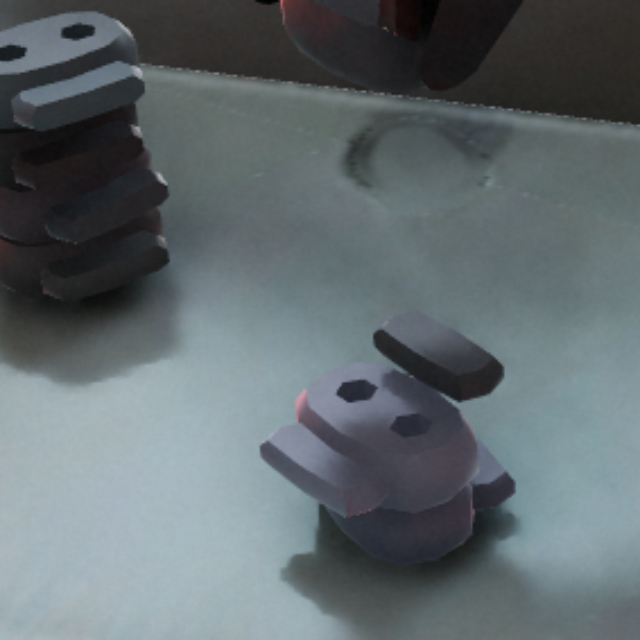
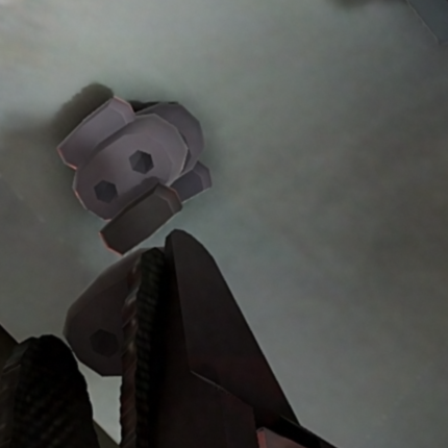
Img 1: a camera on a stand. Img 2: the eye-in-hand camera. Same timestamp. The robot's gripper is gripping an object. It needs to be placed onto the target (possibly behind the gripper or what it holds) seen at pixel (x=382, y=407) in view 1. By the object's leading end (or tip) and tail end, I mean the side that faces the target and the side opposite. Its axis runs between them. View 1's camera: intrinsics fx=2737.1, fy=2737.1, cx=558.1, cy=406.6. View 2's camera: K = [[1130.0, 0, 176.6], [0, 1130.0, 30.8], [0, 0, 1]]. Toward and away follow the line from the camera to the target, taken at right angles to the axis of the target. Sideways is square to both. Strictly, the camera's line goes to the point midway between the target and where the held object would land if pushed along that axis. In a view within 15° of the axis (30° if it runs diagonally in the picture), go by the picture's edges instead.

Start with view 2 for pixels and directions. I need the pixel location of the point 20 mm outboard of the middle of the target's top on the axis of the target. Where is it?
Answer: [87, 232]
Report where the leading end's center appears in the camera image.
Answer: [142, 298]
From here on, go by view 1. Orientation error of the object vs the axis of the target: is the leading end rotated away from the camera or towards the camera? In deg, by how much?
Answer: 1.2° away
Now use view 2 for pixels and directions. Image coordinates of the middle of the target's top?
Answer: [123, 176]
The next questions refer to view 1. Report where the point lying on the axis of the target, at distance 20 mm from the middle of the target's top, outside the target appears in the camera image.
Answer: [368, 243]
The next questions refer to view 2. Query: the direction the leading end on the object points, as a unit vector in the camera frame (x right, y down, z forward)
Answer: [0.26, -0.32, 0.91]
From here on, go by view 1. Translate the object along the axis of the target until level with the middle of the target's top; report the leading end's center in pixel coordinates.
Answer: [400, 339]
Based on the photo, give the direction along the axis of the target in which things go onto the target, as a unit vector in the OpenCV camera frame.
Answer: [0.03, 0.82, 0.57]
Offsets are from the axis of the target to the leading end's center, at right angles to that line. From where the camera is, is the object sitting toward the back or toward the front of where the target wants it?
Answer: back
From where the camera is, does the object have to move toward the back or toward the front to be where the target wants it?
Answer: front
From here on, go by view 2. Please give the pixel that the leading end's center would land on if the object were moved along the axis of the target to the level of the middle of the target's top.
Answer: [197, 188]
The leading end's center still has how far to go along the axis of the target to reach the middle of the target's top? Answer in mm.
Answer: 35 mm
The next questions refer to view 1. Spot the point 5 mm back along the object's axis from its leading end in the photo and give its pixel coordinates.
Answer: [373, 7]
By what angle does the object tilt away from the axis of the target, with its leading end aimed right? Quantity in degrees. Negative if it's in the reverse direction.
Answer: 0.0
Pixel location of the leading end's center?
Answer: [377, 52]
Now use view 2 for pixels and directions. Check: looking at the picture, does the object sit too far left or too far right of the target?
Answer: Too far right
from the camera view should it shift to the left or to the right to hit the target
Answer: to the left
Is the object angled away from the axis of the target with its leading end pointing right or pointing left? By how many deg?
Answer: 1.0° right
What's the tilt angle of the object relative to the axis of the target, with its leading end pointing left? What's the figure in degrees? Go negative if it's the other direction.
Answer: -1.0
